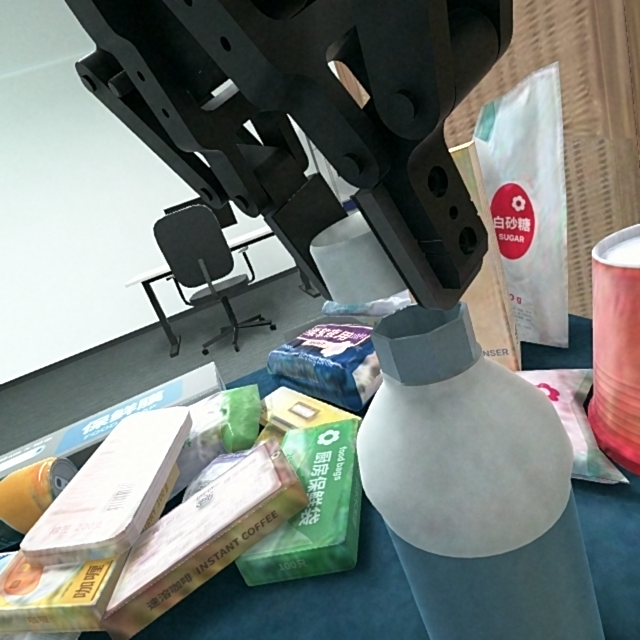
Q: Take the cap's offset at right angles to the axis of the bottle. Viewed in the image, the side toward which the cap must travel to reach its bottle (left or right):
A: Right
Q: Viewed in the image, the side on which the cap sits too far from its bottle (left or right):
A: Left
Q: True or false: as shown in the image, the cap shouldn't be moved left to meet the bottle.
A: True
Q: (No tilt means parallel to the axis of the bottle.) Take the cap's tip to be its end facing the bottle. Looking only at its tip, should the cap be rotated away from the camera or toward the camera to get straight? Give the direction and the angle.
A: Toward the camera, 5°
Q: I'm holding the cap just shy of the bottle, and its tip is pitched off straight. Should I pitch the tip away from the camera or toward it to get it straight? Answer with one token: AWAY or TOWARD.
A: TOWARD
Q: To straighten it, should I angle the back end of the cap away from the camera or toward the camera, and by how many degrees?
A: Away from the camera, 5 degrees
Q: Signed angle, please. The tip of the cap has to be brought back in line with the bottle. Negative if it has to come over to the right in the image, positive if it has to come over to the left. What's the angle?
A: 4°
